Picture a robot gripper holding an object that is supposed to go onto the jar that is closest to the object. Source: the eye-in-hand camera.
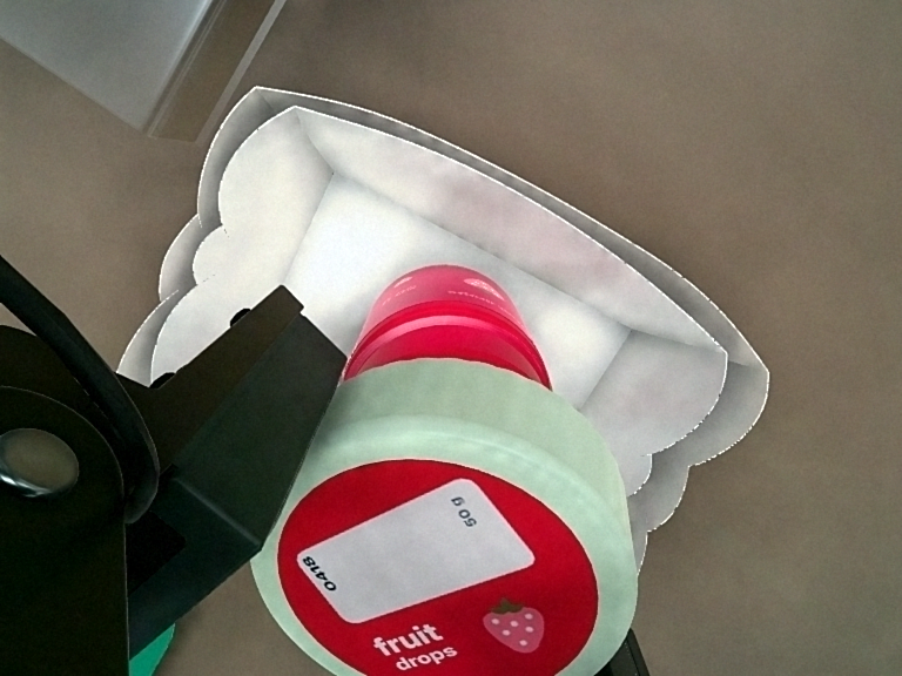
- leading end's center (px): (451, 505)
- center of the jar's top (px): (448, 457)
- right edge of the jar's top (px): (564, 450)
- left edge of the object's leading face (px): (291, 494)
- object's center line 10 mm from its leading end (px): (441, 551)
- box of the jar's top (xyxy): [332, 347, 563, 555]
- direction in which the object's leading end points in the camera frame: [0.15, -0.43, 0.89]
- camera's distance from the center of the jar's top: 12.6 cm
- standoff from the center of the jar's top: 24.6 mm
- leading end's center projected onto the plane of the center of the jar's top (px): (448, 437)
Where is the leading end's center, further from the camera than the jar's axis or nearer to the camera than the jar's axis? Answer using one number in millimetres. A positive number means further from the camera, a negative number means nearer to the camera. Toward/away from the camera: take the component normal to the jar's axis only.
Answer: -4.4
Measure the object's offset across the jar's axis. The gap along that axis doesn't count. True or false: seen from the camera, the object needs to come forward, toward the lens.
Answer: False
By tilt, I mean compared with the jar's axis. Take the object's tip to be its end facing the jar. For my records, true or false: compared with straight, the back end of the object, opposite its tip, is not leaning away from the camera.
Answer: False
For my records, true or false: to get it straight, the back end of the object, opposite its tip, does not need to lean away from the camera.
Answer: True
